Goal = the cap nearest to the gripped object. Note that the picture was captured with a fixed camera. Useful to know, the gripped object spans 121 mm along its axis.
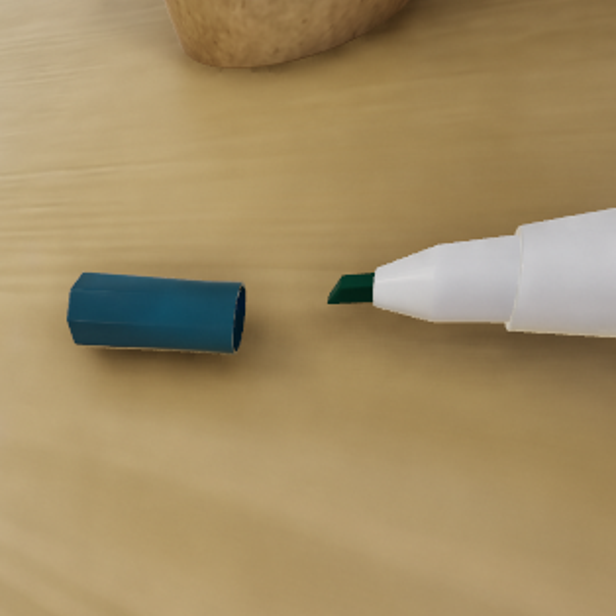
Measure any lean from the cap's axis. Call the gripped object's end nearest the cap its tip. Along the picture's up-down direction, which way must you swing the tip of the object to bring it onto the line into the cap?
Upward

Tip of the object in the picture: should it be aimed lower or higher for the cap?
higher

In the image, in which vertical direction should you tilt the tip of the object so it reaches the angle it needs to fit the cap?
Up

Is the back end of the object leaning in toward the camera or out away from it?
toward

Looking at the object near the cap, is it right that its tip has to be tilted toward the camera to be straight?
Yes

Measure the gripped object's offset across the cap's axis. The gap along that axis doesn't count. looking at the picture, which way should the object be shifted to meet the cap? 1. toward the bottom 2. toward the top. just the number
1

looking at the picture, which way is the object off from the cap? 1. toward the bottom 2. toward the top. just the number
2
